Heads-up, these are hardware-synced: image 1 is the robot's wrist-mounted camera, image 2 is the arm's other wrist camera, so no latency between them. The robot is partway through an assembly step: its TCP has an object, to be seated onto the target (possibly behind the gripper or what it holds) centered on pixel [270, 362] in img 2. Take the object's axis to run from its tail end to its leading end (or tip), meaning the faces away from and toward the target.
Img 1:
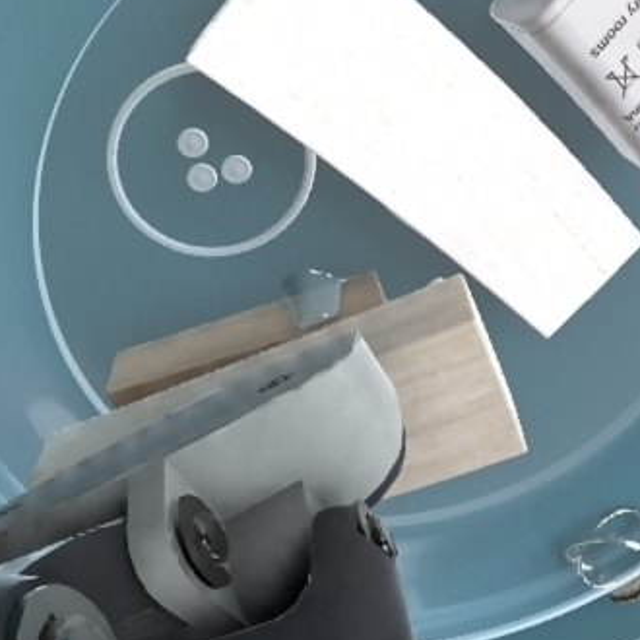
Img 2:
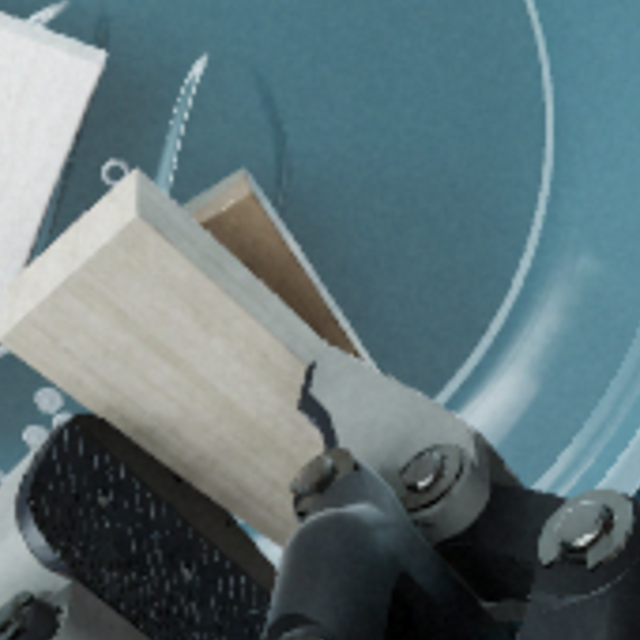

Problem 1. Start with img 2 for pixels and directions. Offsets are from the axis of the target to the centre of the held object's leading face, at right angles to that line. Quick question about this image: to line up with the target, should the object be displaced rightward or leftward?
It should be displaced rightward.
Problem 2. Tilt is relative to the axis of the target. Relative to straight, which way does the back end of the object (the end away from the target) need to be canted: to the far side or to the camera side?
Camera side
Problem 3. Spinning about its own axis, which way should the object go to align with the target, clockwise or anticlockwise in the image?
It should go clockwise.
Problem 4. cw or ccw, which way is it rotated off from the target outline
ccw
